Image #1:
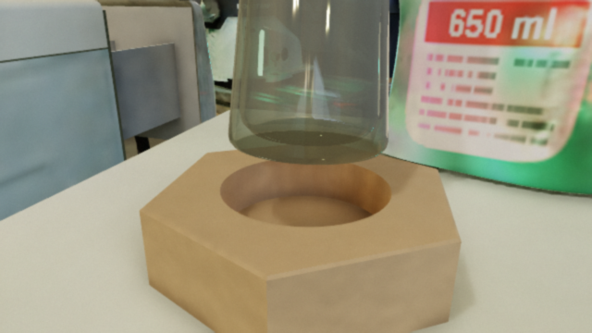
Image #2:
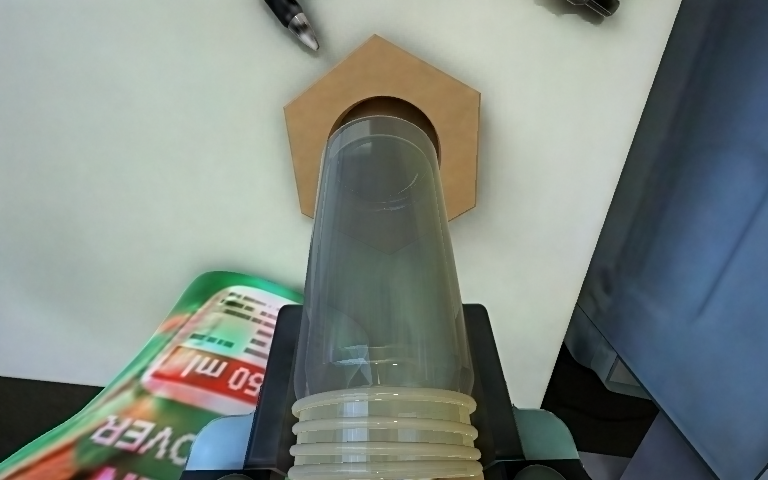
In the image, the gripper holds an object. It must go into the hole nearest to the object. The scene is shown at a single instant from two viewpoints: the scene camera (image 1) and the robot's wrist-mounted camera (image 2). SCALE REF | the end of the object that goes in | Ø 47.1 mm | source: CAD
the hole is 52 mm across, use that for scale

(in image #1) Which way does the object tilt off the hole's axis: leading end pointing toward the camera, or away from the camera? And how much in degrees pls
Toward, 32 degrees

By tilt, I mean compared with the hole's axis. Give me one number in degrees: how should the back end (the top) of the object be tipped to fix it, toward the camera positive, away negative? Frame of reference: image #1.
+32°

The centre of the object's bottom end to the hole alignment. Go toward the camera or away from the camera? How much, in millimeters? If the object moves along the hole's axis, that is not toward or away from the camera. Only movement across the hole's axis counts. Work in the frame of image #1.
0 mm

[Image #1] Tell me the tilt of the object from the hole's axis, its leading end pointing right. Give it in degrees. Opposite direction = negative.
-2

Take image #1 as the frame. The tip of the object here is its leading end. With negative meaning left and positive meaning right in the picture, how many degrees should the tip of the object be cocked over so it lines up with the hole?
2°
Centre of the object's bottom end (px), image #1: (307, 150)
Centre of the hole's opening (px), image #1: (305, 186)
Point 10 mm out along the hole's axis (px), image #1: (306, 155)
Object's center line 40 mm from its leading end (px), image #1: (312, 27)
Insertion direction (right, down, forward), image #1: [-0.01, 0.93, 0.36]
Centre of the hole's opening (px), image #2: (382, 158)
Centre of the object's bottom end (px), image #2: (379, 162)
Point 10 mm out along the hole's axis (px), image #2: (380, 162)
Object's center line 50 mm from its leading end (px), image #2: (381, 265)
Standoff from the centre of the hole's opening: 12 mm
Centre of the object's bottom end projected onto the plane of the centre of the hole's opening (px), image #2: (381, 157)
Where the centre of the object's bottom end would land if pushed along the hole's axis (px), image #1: (306, 186)
